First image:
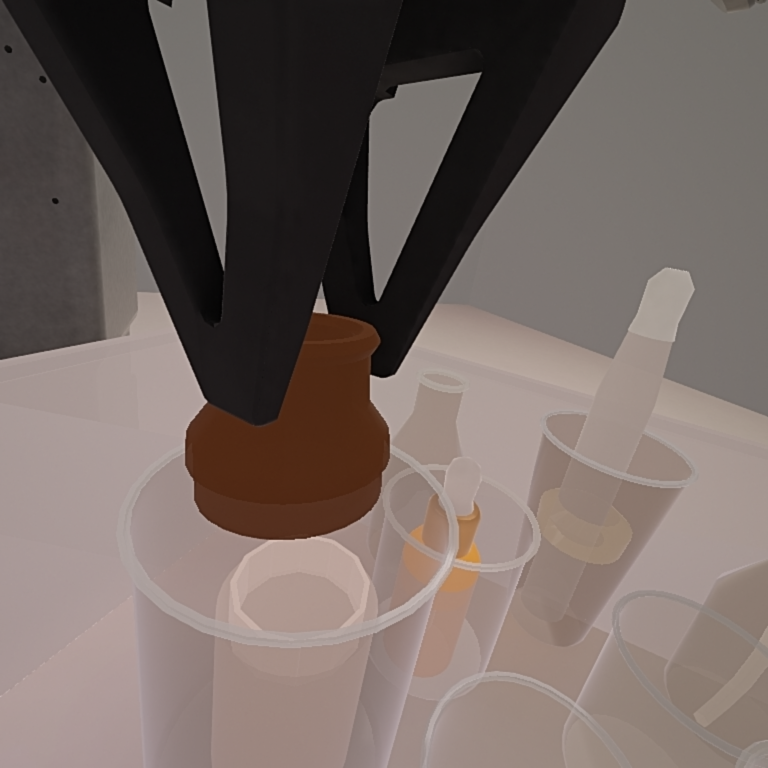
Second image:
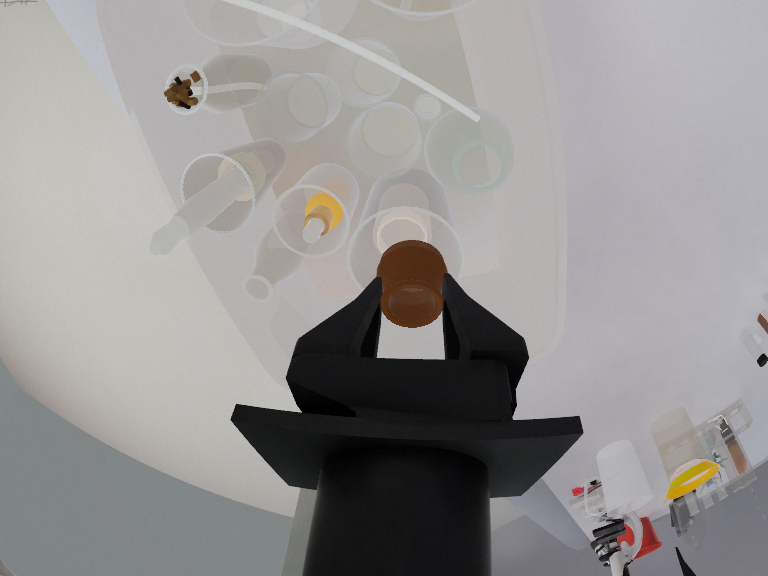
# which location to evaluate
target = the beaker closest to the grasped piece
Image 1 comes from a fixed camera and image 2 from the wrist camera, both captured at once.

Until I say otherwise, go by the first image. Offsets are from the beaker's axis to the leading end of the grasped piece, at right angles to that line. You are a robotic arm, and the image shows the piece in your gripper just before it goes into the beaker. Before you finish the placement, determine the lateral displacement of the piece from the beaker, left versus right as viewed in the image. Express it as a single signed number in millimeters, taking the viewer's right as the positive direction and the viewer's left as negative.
-2.7 mm

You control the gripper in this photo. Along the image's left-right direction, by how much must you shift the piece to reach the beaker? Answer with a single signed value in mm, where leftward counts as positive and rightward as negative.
-2.7 mm

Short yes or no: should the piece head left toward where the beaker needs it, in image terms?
No

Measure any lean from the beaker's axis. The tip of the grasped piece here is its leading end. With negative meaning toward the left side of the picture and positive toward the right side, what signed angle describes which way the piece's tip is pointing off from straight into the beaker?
+5°

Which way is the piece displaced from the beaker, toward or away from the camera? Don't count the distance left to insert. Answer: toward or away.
toward

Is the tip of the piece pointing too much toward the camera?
Yes

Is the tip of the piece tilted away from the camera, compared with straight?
No

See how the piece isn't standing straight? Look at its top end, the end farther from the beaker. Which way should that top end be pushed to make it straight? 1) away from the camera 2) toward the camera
2
